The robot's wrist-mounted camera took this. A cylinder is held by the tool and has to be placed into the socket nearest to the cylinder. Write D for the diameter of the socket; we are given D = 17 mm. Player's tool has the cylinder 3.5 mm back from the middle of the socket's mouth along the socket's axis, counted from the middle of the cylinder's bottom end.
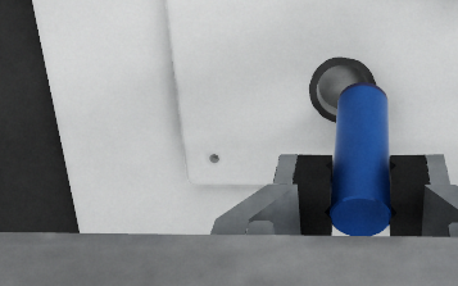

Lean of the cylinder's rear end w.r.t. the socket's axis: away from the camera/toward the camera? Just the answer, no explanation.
Away
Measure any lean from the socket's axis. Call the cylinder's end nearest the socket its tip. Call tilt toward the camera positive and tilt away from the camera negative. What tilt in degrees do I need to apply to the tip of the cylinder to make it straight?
-20°
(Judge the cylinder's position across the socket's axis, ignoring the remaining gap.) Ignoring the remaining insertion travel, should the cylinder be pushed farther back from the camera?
No.
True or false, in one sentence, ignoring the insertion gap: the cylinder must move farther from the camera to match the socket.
False, it must not move farther from the camera.
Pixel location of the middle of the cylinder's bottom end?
(362, 102)
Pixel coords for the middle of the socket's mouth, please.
(343, 91)
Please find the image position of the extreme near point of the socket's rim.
(344, 64)
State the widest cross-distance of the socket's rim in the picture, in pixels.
53
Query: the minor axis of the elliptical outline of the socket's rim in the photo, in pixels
51
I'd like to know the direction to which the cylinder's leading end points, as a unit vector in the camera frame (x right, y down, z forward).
[0.08, -0.68, 0.73]
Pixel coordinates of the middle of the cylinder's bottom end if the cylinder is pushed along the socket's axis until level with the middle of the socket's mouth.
(363, 99)
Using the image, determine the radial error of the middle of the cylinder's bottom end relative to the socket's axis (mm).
7.0
